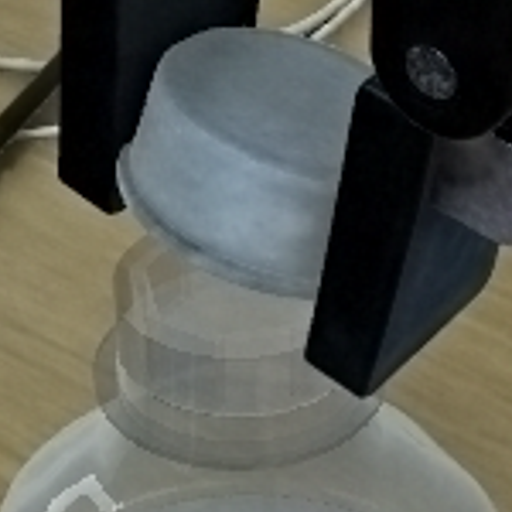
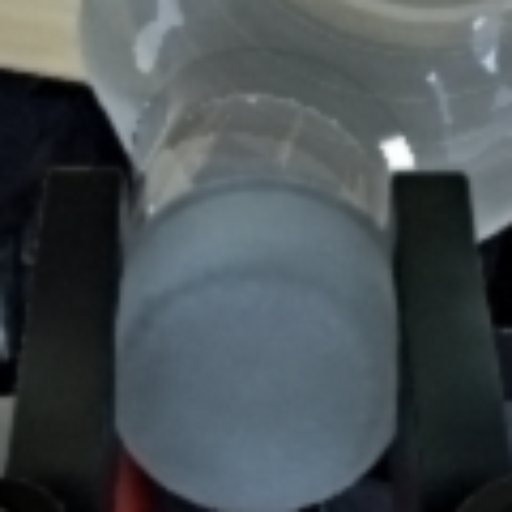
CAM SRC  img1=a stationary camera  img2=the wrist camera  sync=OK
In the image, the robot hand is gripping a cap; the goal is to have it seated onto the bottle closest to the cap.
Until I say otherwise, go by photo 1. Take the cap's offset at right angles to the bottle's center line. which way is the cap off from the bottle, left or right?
right
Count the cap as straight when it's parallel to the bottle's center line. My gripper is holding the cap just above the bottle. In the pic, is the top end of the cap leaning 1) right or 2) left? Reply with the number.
1
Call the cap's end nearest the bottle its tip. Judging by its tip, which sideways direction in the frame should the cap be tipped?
Right
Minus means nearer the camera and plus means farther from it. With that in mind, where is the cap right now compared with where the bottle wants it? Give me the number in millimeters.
-2.4 mm
